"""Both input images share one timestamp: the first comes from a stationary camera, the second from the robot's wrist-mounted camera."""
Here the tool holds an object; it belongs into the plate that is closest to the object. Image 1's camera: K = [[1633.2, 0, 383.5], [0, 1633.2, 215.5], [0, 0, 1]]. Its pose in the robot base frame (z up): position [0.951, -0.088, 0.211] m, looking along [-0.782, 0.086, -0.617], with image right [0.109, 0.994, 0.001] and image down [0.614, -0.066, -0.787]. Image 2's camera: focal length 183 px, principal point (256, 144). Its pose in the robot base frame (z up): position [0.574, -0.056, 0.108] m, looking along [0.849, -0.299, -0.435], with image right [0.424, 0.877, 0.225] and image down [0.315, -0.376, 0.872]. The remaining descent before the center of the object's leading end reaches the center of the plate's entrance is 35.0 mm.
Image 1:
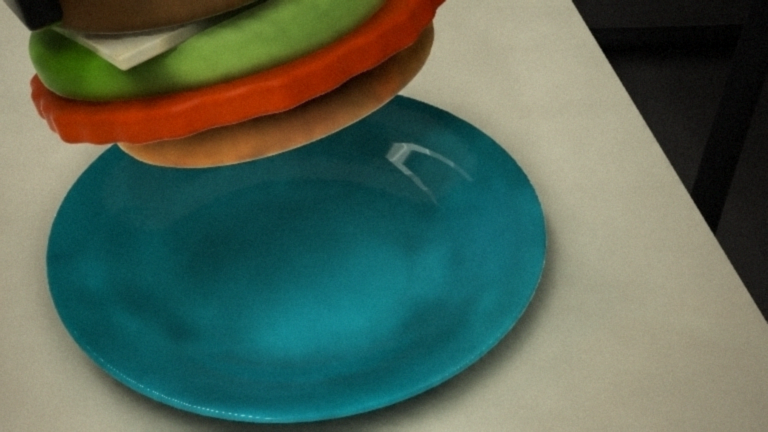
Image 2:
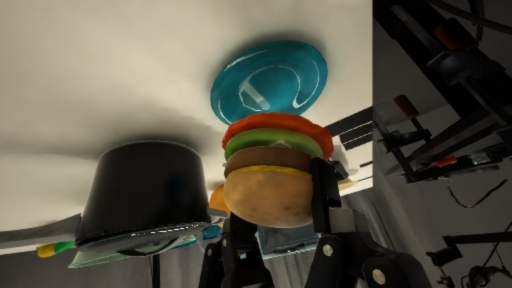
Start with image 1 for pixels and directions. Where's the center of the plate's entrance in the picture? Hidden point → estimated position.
(291, 238)
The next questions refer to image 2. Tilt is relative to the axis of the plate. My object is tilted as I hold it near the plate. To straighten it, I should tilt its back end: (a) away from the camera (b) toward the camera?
a
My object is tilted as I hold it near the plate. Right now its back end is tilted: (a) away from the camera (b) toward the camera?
b
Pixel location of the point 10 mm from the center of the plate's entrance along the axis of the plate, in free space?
(272, 109)
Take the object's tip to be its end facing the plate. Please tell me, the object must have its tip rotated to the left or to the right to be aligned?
To the left.
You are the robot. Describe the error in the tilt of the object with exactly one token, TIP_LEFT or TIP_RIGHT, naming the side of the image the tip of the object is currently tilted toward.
TIP_RIGHT
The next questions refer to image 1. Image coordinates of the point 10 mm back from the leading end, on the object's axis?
(261, 43)
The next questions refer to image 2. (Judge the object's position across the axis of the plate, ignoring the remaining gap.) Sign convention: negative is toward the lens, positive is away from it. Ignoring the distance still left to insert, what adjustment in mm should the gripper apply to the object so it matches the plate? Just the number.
-1
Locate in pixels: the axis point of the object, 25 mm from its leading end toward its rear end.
(277, 164)
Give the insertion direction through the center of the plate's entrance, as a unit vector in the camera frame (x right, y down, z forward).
[-0.23, -0.87, 0.44]
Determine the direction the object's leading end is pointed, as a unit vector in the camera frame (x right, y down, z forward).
[0.12, -0.86, 0.50]
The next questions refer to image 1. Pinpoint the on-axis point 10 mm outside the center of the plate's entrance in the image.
(290, 198)
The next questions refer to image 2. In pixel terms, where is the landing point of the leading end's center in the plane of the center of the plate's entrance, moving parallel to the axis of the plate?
(268, 101)
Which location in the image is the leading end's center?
(279, 135)
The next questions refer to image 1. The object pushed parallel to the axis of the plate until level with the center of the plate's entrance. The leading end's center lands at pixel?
(286, 241)
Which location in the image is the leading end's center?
(279, 92)
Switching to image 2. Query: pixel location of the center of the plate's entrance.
(269, 100)
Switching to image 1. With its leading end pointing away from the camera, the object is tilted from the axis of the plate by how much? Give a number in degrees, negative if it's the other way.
-12
